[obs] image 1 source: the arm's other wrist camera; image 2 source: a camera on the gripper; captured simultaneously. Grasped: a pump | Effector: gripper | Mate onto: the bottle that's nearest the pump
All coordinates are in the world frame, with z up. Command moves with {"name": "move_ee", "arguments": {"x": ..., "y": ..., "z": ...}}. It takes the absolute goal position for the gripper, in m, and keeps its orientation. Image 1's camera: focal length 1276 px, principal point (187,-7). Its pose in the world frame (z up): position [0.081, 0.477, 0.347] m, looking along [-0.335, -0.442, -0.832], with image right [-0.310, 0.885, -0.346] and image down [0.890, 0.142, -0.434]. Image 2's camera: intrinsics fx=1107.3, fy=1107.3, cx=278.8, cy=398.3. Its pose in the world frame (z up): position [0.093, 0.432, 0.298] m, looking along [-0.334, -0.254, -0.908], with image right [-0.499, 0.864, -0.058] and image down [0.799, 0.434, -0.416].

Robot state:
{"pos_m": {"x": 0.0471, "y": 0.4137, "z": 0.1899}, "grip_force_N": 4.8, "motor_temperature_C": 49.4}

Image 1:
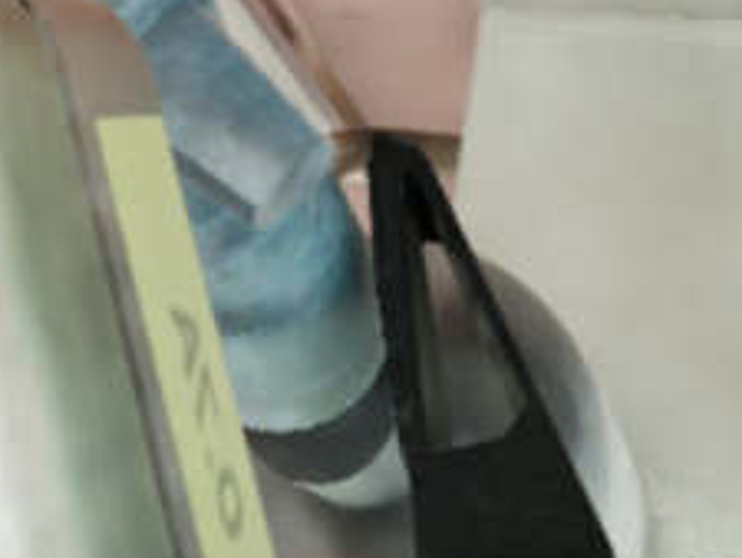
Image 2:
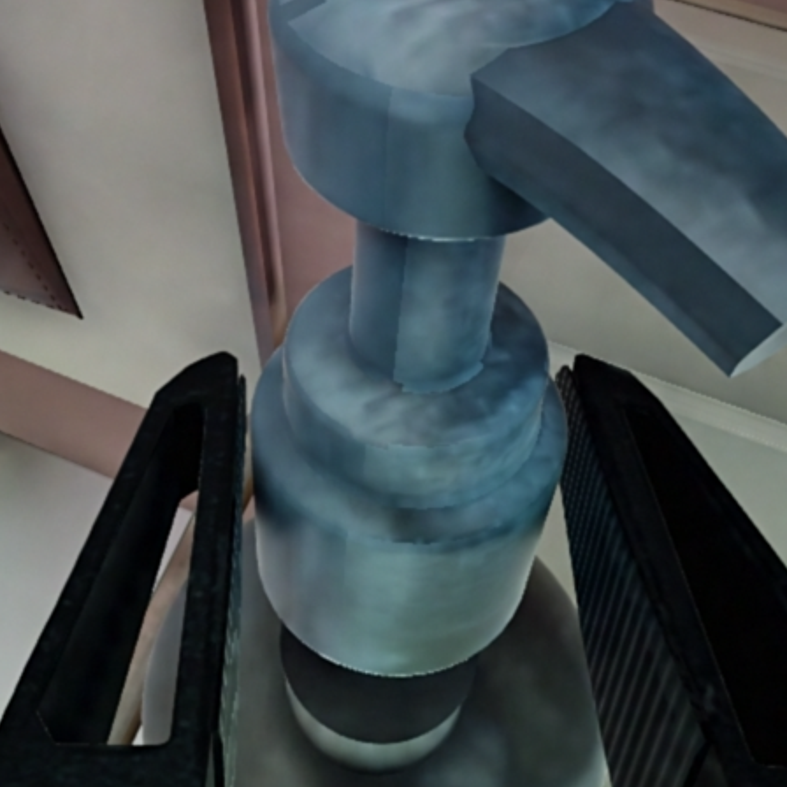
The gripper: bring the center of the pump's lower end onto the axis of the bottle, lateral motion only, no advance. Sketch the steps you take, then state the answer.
Now at {"x": 0.0471, "y": 0.4137, "z": 0.1899}
Move by {"x": 0.0066, "y": 0.0024, "z": 0.0000}
x: 0.0471 + 0.0066 = 0.0537
y: 0.4137 + 0.0024 = 0.4161
z: 0.1899 + 0.0000 = 0.1899
Answer: {"name": "move_ee", "arguments": {"x": 0.0537, "y": 0.4161, "z": 0.1899}}
